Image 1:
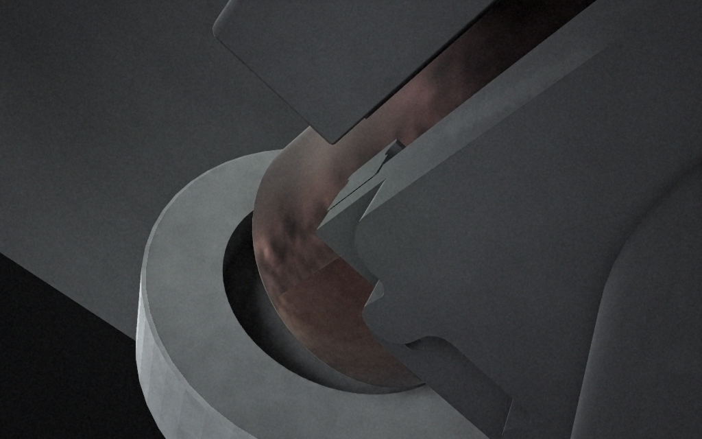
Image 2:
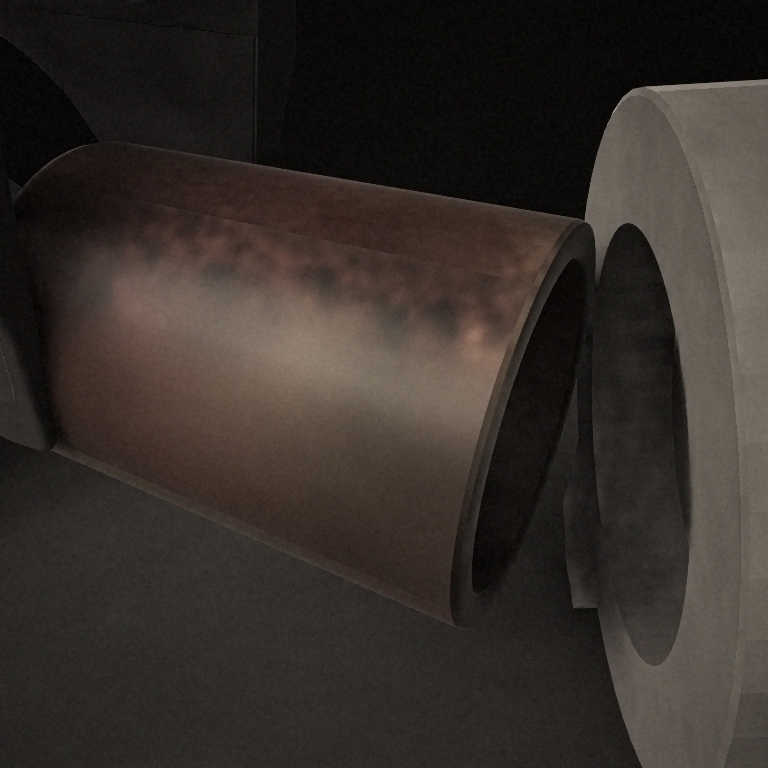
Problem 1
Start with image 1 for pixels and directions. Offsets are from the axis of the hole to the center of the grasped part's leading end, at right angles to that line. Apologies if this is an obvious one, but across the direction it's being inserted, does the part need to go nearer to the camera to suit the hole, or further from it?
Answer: further

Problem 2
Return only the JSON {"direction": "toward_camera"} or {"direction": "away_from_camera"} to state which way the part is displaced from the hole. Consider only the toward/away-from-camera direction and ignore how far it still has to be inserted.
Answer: {"direction": "toward_camera"}

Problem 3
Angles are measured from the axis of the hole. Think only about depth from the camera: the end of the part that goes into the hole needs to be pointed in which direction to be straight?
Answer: Toward the camera

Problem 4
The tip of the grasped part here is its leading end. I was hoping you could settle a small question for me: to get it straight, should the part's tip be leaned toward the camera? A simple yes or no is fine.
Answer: Yes

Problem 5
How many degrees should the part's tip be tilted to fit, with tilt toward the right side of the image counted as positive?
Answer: 22°

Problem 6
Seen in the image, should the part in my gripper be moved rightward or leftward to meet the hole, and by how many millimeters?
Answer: Leftward, 3.1 mm
